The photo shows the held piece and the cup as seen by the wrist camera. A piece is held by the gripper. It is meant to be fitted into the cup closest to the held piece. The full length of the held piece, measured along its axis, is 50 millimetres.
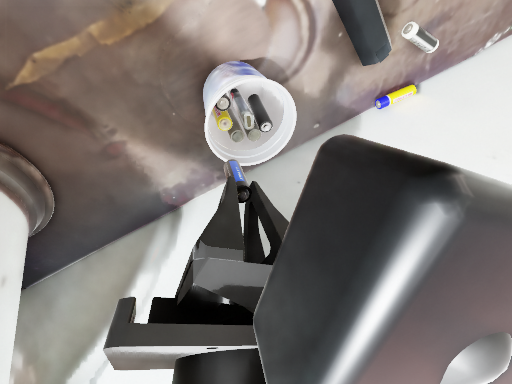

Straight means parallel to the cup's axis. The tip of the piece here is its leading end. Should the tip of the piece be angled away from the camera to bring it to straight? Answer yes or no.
no
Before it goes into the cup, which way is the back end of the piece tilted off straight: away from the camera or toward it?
The back end is tilted 16° toward the camera.
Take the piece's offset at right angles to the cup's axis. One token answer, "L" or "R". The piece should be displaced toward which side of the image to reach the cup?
R
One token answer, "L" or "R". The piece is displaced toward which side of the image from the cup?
L
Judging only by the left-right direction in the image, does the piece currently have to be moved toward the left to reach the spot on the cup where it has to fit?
No
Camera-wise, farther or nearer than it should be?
Farther
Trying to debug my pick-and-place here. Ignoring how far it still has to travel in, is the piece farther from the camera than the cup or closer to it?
Farther
